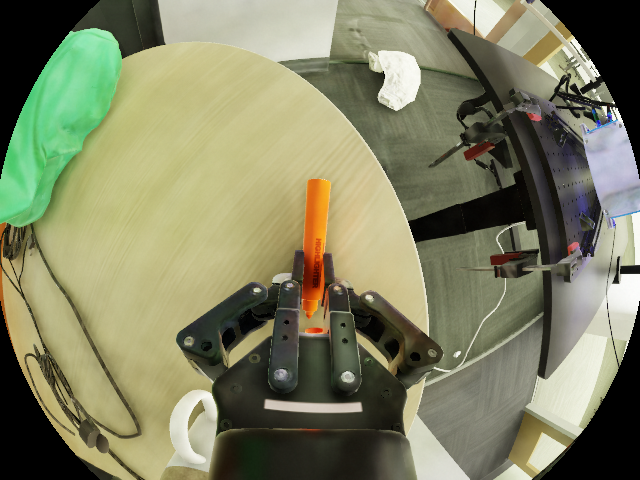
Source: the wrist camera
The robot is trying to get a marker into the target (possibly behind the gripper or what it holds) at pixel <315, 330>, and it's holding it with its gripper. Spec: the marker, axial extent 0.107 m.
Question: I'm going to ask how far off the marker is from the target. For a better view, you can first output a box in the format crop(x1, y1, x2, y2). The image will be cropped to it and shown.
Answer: crop(260, 270, 360, 370)
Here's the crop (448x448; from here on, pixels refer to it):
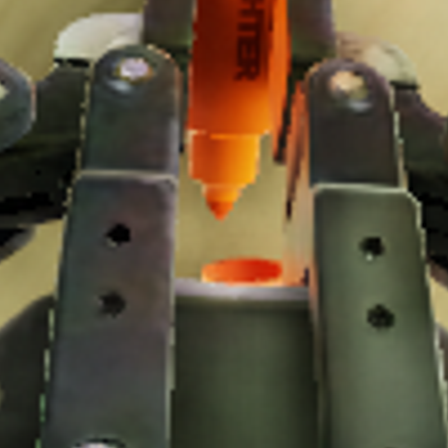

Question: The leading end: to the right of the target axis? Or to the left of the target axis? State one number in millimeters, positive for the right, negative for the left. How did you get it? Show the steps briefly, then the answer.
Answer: Leading end at (218, 222), target at (247, 270)
Gap along the axis ≈ 9.0 mm
Pushed straight in, it lands at (220, 271)
Its miss has a component of 27.2 px to the left
Scale that way ≈ 5.71 px/mm
Offset = 27.2 / 5.71 = 4.8 mm
Answer: -4.8

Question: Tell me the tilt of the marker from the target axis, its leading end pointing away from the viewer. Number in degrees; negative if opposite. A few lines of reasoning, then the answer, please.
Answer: If it were straight, the marker would be seen about 74° from end-on
It's seen about 69° from end-on
Its tail end leans 74 - 69 = 5° toward the viewer, so its leading end points away from the viewer
Answer: 5

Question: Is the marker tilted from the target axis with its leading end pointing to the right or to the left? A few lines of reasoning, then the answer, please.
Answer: Leading end at (218, 222)
30 mm back along its center line: (230, 56)
If it were straight, that would be at (215, 53)
The difference has a component of 15.4 px to the right
At about 5.91 px/mm, that's 15.4 / 5.91 = 2.6 mm
Its tail end leans asin(2.6 / 30) = 5° that way, so its leading end points to the left
Answer: Left

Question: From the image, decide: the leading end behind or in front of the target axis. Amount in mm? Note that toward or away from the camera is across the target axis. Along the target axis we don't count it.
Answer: Hard to tell from this view: somewhere between 3.0 mm in front and 8.0 mm behind. A closer look or another angle would help.

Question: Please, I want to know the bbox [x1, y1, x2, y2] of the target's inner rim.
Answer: [212, 260, 281, 281]

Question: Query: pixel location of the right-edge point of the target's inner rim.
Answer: (282, 269)

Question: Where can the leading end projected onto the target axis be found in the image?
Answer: (246, 222)
